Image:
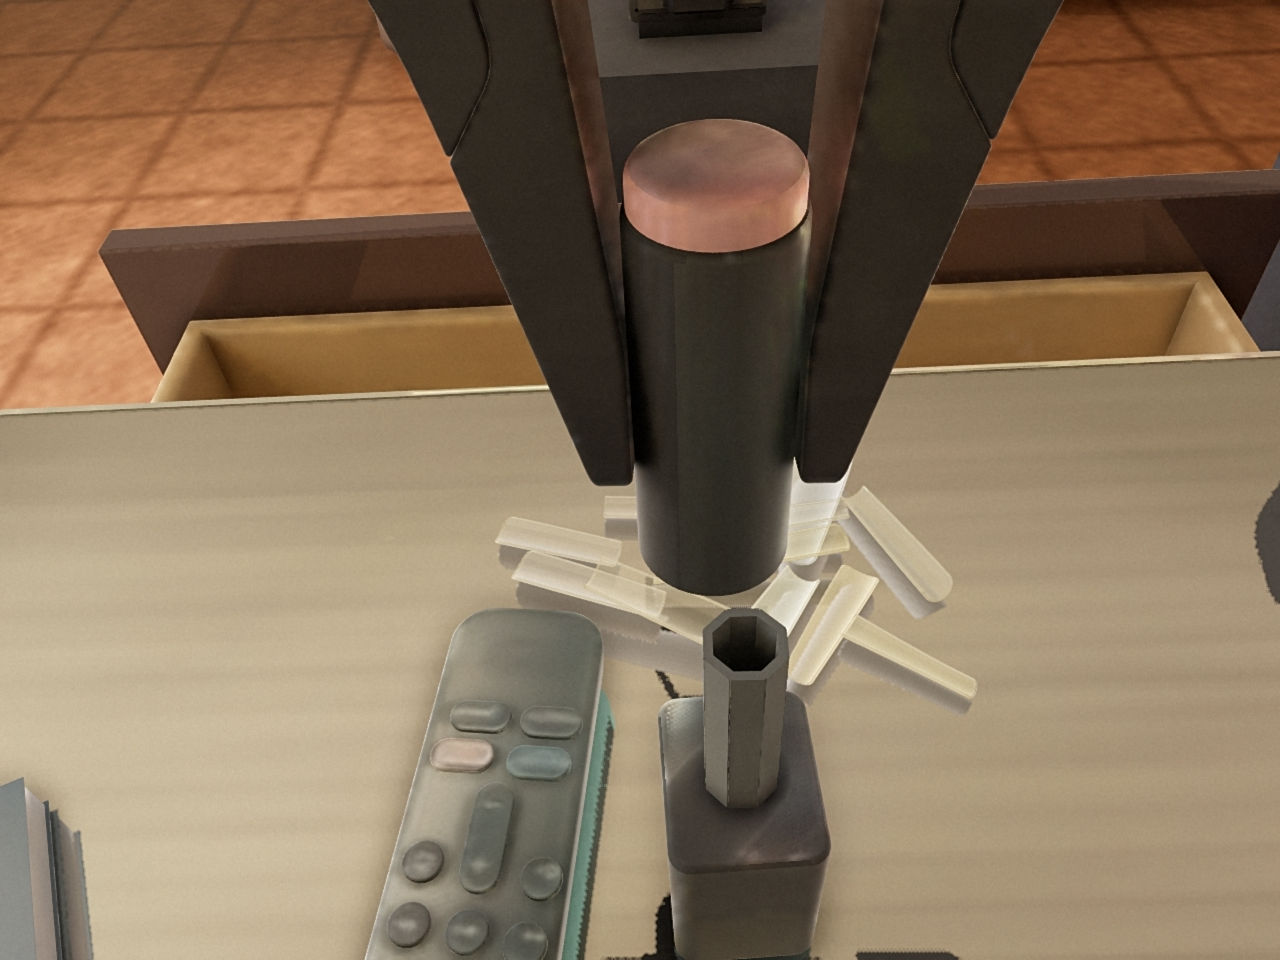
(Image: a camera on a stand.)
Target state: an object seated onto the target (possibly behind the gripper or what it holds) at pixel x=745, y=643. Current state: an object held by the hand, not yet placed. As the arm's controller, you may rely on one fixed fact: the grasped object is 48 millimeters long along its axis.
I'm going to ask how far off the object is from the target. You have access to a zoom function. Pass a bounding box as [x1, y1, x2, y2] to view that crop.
[280, 130, 1020, 870]
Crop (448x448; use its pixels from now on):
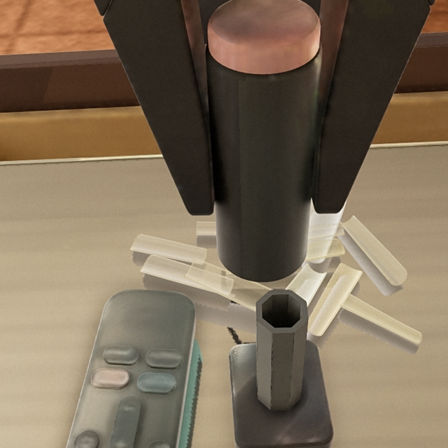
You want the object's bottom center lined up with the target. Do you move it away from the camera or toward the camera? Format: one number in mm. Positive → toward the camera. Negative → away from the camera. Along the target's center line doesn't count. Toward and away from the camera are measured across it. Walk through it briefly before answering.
Bottom at (261, 246), target at (281, 310)
Gap along the axis ≈ 31.6 mm
Pushed straight on, it lands at (262, 335)
Its miss has a component of 25.5 px toward the camera
Scale that way ≈ 3.69 px/mm
Offset = 25.5 / 3.69 = 6.9 mm
So: -6.9
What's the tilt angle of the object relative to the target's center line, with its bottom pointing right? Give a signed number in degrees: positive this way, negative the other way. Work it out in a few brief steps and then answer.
Bottom at (261, 246)
30 mm back along its center line: (262, 119)
If it were straight, that would be at (261, 121)
The difference has a component of 1.2 px right
At about 6.49 px/mm, that's 1.2 / 6.49 = 0.2 mm
Its back end leans asin(0.2 / 30) = 0° that way
So: 0
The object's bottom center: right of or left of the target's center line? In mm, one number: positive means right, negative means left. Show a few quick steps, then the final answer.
Bottom at (261, 246), target at (281, 310)
Gap along the axis ≈ 31.6 mm
Pushed straight on, it lands at (262, 335)
Its miss has a component of 19.2 px left
Scale that way ≈ 4.34 px/mm
Offset = 19.2 / 4.34 = 4.4 mm
So: -4.4
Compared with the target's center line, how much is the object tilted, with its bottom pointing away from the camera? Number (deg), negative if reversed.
-1
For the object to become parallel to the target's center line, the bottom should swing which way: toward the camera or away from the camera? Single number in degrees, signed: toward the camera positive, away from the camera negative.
-1
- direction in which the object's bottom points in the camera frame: [0.05, 0.69, 0.72]
